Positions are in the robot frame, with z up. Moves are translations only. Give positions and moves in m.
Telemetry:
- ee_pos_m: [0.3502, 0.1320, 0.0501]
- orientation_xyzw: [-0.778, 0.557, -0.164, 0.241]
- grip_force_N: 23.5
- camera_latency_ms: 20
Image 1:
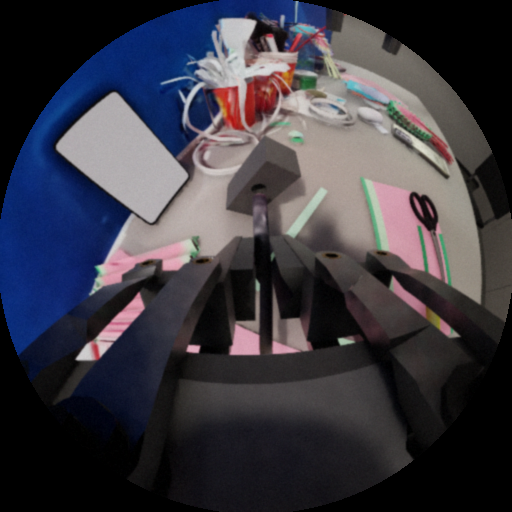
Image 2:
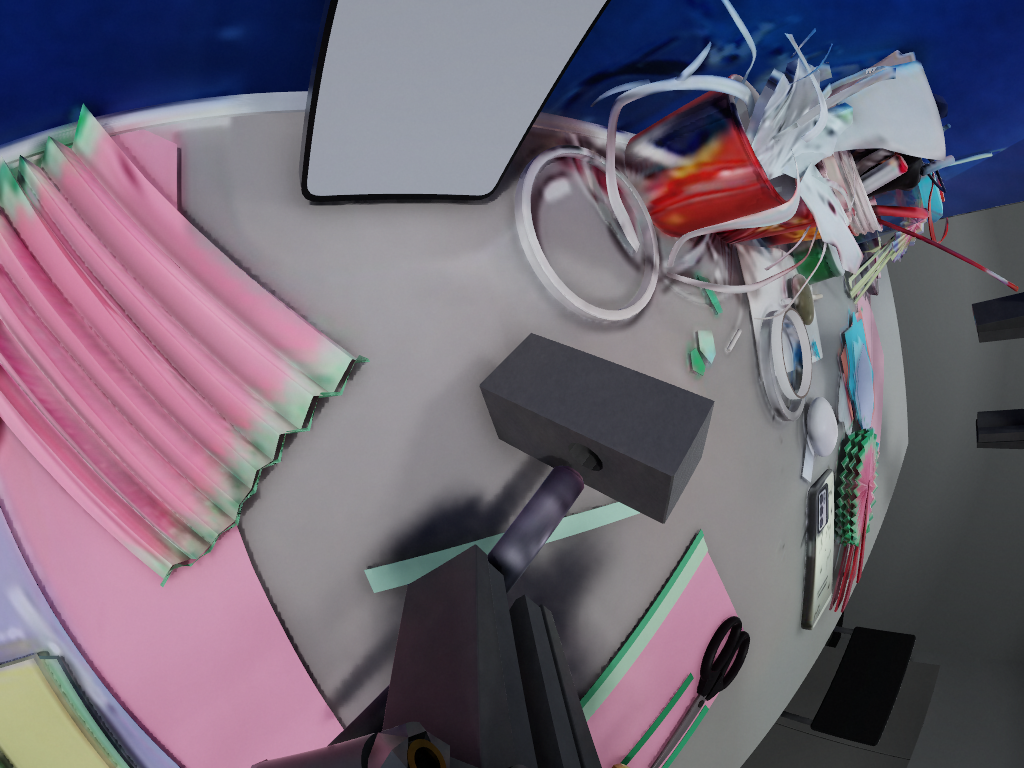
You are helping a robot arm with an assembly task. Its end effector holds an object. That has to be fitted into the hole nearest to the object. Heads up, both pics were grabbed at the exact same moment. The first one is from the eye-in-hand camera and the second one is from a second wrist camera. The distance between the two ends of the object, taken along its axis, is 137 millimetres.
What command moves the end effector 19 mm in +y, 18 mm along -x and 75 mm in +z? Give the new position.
[0.3322, 0.1510, 0.1251]
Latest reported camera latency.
20 ms
